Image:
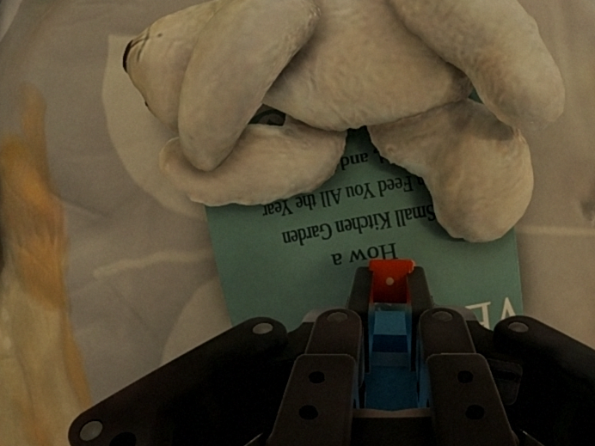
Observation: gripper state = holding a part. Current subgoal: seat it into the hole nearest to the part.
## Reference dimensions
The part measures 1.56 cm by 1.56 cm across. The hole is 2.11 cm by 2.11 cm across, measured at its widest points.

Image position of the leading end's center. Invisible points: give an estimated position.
[392, 302]
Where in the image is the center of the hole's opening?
[392, 342]
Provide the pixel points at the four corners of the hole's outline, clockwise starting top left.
[367, 334], [419, 335], [422, 353], [362, 351]
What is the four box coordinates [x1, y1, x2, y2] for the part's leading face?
[367, 300, 414, 304]
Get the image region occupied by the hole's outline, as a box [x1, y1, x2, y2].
[362, 334, 422, 353]
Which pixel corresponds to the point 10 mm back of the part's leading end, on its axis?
[393, 274]
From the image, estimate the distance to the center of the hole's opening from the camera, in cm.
13.7 cm
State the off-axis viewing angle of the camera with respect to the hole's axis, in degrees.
71.8°
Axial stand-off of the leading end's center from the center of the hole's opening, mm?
16 mm
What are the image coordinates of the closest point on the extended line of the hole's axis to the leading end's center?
[393, 302]
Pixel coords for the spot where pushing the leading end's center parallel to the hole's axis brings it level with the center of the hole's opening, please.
[391, 342]
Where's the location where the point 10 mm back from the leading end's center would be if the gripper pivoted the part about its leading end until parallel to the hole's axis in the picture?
[393, 275]
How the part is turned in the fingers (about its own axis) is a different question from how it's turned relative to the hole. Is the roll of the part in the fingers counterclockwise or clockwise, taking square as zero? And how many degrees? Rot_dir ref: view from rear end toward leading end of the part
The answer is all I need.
Clockwise, 8.7°
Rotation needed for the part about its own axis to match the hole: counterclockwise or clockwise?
Counterclockwise
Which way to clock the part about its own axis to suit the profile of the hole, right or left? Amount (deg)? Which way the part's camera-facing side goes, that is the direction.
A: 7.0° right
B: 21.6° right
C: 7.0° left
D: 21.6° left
A
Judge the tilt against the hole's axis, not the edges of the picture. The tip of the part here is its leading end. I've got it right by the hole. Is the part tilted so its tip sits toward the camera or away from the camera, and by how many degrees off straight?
Tip toward the camera, 7.0°
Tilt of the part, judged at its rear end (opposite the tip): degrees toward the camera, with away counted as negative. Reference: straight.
-7.0°
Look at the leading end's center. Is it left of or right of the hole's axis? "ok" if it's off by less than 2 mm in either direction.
ok
